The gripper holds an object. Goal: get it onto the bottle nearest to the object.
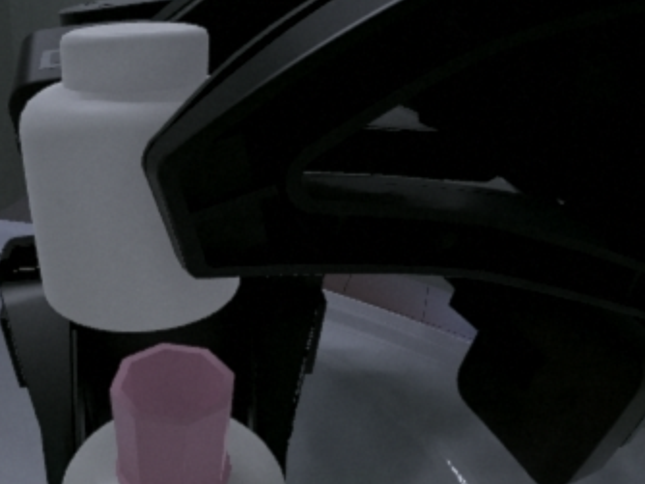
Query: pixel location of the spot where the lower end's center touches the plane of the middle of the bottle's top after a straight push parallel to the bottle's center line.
(145, 391)

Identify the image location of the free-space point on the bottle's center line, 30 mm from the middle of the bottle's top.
(176, 189)

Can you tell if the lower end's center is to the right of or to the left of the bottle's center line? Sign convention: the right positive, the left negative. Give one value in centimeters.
-0.41

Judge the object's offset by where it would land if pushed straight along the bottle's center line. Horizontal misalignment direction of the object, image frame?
left

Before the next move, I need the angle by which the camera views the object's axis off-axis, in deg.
59

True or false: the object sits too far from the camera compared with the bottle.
False

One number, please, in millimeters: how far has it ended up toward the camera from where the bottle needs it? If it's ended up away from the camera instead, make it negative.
+2.0 mm

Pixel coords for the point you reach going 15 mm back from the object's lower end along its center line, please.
(136, 157)

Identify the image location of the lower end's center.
(141, 273)

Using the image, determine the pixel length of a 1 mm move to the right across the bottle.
6.8

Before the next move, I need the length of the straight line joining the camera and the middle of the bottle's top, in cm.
8.1 cm

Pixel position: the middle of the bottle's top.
(174, 381)

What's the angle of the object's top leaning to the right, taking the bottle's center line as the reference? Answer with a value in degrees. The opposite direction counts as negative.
-1
